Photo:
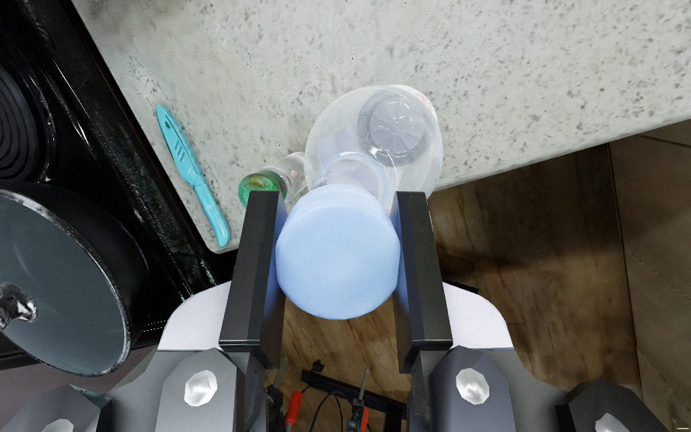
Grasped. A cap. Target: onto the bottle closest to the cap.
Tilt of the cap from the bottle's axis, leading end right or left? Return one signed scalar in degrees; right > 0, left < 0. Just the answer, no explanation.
-14
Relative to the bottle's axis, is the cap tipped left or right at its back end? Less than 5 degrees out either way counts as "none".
right
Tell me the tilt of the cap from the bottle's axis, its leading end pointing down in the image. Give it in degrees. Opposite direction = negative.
+5
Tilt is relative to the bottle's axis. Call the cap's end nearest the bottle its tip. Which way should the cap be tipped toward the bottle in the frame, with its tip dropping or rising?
rising
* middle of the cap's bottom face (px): [338, 236]
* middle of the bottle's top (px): [341, 201]
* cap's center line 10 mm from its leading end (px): [338, 250]
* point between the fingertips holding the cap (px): [339, 212]
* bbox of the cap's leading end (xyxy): [284, 183, 391, 284]
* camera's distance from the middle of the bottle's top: 11.6 cm
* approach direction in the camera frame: [0.23, -0.37, 0.90]
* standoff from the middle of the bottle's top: 29 mm
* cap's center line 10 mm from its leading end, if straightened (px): [328, 253]
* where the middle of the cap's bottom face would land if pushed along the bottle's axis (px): [358, 202]
